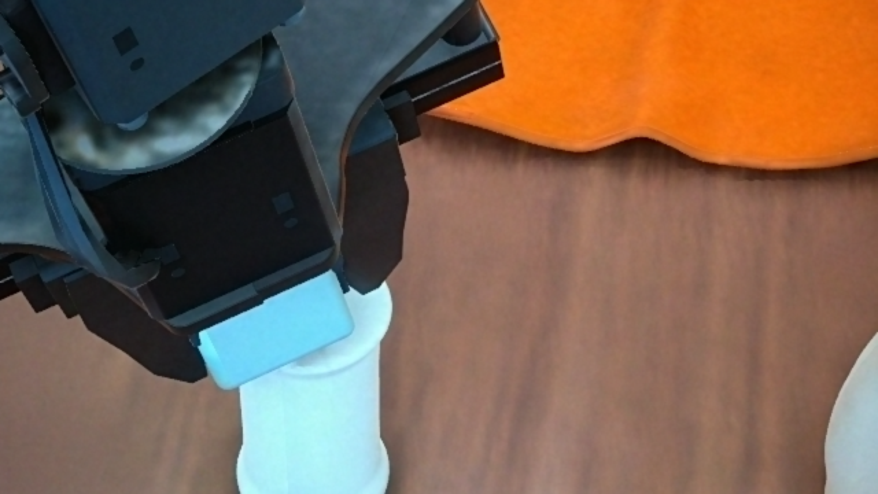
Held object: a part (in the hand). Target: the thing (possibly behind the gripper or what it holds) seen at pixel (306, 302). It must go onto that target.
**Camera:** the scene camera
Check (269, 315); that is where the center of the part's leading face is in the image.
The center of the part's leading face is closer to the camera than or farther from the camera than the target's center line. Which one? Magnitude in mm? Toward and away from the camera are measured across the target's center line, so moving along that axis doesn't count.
5 mm closer

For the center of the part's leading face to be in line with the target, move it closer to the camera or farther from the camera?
Farther

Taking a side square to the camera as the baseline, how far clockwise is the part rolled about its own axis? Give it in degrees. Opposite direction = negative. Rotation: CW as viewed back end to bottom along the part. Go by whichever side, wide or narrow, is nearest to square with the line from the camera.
0

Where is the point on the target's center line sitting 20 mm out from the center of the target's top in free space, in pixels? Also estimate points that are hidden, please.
(302, 223)

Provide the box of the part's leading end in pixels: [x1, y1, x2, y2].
[181, 236, 360, 398]

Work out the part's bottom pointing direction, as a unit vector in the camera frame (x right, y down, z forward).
[0.21, 0.62, 0.76]

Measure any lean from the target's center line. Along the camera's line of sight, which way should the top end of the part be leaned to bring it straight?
Away from the camera

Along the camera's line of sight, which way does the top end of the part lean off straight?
Toward the camera

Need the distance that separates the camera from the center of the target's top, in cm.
36.9 cm

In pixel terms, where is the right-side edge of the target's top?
(392, 298)

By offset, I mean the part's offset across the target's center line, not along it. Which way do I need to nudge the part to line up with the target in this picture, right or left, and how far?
Right, 6 mm

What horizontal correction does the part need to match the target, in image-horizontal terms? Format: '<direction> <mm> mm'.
right 6 mm

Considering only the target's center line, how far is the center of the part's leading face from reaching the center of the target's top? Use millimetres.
3 mm

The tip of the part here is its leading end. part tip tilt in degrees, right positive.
13

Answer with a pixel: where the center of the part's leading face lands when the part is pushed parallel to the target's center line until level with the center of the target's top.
(270, 327)
